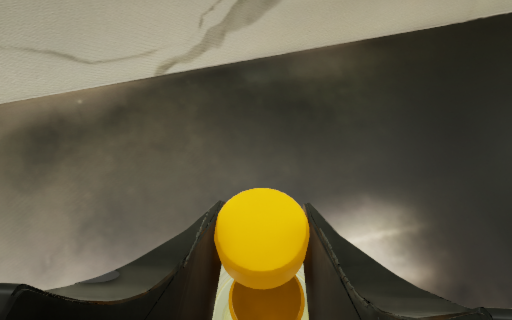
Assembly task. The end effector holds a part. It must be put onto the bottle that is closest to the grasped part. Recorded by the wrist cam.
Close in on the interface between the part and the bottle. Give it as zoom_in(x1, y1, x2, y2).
zoom_in(180, 120, 380, 320)
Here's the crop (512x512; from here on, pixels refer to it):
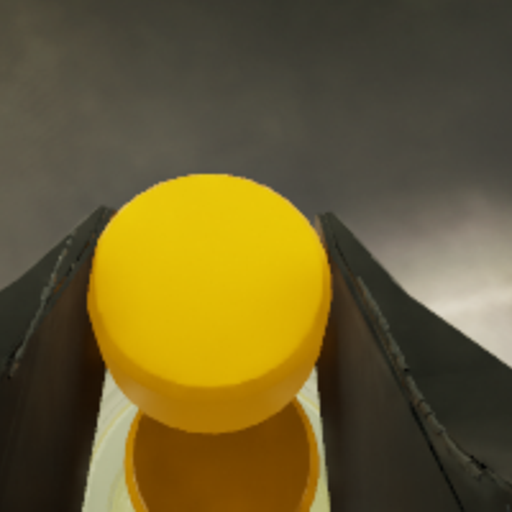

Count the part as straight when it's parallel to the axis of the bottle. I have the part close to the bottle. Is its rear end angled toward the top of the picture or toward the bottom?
Top

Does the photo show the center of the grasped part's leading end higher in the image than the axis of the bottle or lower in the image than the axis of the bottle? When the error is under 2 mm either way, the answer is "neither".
Higher
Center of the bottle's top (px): (221, 452)
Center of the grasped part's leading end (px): (210, 319)
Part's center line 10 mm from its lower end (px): (208, 291)
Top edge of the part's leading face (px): (209, 218)
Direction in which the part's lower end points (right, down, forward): [0.03, 0.58, 0.82]
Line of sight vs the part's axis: 22°
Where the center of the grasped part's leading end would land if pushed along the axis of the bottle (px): (210, 342)
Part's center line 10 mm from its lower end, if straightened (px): (209, 299)
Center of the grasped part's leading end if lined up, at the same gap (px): (222, 438)
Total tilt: 6°
